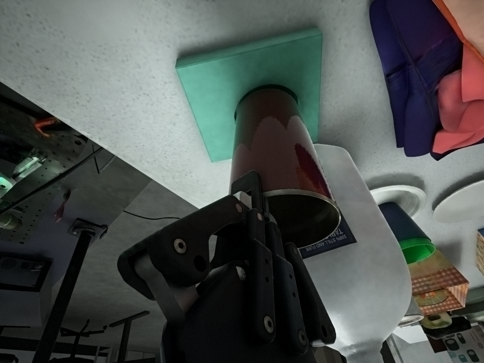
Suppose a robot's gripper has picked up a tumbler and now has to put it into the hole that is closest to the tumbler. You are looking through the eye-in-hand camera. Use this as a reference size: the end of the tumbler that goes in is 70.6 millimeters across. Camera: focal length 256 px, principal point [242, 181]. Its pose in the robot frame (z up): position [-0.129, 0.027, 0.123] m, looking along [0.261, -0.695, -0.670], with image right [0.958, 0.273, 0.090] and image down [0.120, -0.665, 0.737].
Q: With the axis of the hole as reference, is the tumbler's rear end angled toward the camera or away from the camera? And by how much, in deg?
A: 1 degree away

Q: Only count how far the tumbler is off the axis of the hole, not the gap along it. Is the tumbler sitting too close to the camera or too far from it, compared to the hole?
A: Too close

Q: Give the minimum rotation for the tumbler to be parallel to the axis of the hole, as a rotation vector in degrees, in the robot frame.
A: [-4, 3, 0]

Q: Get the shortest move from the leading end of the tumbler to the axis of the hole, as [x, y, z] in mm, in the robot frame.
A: [2.1, -2.7, 0.0]

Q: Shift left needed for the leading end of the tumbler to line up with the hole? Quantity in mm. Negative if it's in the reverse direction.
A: 0

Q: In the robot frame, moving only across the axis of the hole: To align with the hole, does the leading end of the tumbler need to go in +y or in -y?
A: -y

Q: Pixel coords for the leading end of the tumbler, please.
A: [267, 116]

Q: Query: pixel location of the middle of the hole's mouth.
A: [267, 116]

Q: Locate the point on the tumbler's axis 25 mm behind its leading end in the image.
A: [269, 130]

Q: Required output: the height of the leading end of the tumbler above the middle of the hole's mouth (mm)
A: 5

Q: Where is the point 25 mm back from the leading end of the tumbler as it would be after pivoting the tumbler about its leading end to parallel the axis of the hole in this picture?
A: [271, 129]

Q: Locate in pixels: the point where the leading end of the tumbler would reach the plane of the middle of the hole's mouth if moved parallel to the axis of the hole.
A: [266, 113]
